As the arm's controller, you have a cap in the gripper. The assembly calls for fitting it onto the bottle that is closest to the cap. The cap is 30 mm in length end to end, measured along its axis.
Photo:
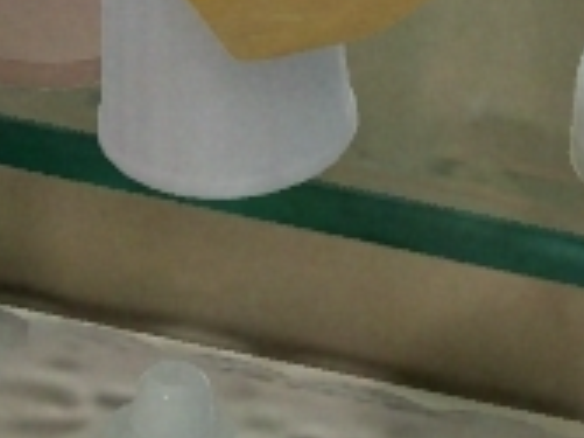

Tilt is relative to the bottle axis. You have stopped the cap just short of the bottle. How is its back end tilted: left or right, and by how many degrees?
Left, 5°
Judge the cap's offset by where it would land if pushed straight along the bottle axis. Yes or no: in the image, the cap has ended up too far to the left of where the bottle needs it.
No
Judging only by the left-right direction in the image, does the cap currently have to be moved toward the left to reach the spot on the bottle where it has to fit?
Yes
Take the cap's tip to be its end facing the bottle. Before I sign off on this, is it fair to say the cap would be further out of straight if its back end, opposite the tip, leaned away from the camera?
No
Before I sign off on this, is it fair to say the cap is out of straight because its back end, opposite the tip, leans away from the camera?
No
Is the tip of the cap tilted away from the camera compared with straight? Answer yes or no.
yes
